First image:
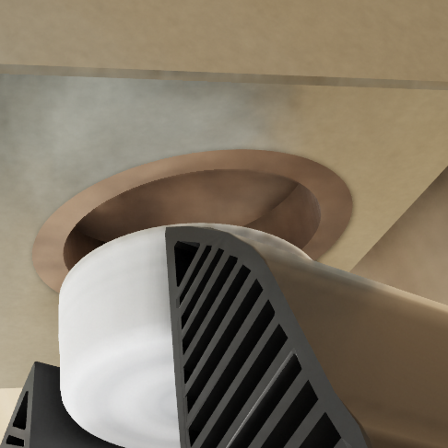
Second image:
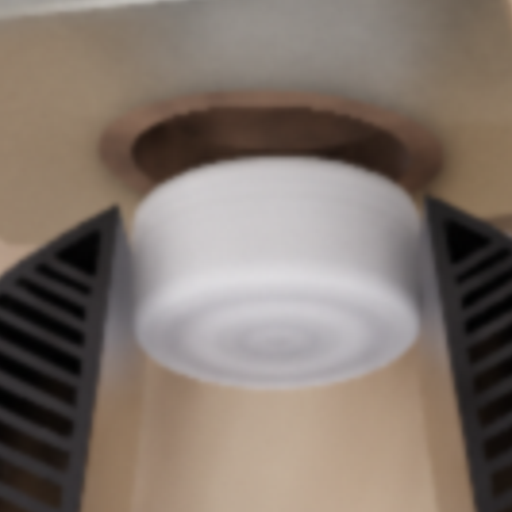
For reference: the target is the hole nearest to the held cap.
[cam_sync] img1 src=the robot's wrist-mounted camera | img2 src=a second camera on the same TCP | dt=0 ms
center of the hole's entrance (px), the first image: [191, 240]
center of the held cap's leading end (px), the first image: [191, 302]
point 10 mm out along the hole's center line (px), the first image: [205, 313]
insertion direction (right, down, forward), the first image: [-0.13, -0.91, 0.40]
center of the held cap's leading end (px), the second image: [276, 230]
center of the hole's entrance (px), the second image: [270, 162]
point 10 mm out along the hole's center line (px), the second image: [267, 243]
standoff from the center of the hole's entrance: 9 mm
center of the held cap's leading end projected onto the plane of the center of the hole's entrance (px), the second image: [279, 154]
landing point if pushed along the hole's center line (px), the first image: [178, 234]
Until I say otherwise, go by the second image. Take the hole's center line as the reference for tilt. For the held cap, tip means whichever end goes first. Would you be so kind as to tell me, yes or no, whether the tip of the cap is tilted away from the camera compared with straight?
Yes
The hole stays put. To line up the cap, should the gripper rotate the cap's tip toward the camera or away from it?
Rotate the tip 11° toward the camera.
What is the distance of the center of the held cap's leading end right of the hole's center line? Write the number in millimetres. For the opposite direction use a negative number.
1
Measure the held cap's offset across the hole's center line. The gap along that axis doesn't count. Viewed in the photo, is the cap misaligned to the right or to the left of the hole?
Right
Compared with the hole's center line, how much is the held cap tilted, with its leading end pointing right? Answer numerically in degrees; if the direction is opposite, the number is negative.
-3
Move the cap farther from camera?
Yes
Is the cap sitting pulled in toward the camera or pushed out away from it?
Pulled in toward the camera, 3 mm.
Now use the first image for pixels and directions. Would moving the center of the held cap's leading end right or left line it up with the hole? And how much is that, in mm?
1 mm right
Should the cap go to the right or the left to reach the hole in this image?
The right
